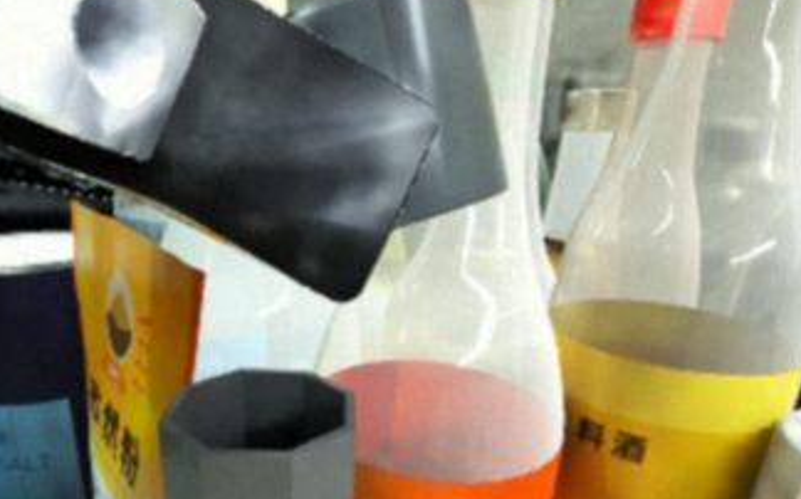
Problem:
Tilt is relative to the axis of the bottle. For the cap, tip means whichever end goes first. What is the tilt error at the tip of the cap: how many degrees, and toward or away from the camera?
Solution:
8° toward the camera
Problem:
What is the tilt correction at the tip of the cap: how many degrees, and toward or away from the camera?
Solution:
8° away from the camera
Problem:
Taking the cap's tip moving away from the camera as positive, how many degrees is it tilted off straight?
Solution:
-8°
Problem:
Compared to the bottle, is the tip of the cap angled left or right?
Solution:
Right.
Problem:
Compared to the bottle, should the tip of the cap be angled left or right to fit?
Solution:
Left.
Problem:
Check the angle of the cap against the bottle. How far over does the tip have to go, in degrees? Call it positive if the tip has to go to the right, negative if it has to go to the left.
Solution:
-17°
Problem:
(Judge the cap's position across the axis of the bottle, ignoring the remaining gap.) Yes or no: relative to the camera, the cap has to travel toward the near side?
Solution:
Yes
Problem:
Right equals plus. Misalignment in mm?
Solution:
17.0 mm
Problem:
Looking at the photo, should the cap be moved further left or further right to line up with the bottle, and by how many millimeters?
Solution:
Further left, 17.0 mm
